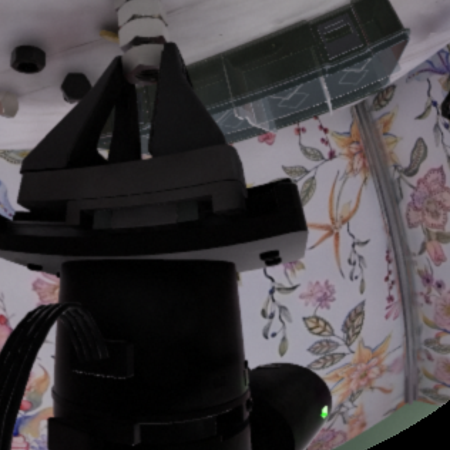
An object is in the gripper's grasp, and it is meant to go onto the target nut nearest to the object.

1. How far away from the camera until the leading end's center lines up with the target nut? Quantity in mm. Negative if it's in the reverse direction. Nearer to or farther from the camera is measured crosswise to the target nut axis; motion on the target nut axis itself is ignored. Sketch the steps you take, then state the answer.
Leading end at [146, 54], target nut at [146, 49]
Gap along the axis ≈ 4.5 mm
Pushed straight on, it lands at [145, 46]
Its miss has a component of 2.5 px towards the camera
Scale that way ≈ 0.88 px/mm
Offset = 2.5 / 0.88 = 2.8 mm
So: +2.8
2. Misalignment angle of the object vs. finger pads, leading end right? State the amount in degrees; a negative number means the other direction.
-1
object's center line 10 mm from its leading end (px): [149, 72]
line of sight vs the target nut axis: 64°
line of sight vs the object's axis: 63°
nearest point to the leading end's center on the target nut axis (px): [147, 56]
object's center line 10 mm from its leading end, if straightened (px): [149, 72]
